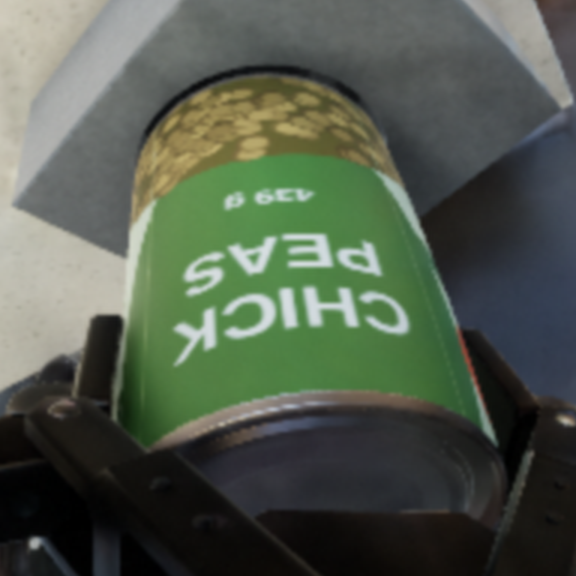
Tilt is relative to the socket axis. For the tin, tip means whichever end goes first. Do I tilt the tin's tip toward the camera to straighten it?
Yes.
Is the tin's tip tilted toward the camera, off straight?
No.
